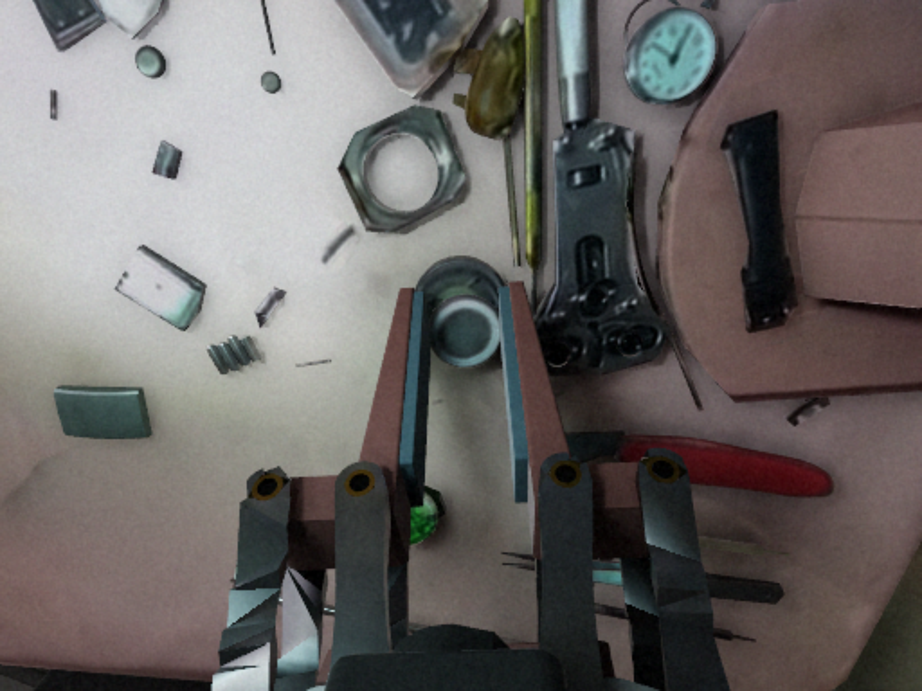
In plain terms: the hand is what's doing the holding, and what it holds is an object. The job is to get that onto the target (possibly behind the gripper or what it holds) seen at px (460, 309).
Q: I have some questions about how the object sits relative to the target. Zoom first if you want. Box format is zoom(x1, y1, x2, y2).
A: zoom(350, 230, 540, 420)
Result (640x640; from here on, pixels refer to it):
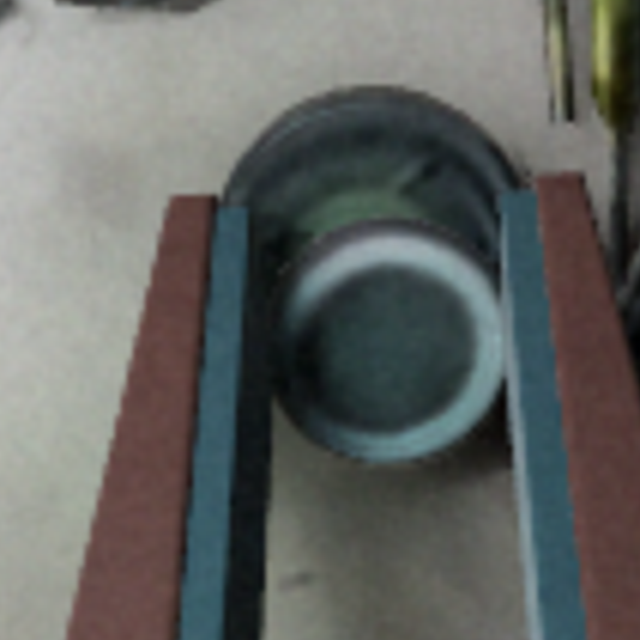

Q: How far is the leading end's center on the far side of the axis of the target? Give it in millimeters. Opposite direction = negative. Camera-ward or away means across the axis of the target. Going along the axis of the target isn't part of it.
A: 4.8

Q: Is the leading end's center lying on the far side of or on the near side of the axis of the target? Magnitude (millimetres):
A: 4.8 mm to the far side

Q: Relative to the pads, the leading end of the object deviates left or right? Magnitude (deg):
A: Unclear from this view: somewhere between 14° left and 31° right. A closer look or another angle would help.

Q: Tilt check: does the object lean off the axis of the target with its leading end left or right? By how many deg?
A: 1° right

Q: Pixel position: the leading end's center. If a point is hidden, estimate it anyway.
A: [389, 340]

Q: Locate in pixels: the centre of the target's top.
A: [372, 269]

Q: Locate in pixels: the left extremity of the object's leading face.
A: [261, 334]

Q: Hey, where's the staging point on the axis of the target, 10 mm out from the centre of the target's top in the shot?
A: [370, 301]

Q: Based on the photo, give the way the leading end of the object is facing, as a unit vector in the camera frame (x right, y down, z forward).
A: [0.02, -0.29, 0.96]

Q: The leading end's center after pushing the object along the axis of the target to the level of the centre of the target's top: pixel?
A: [389, 317]
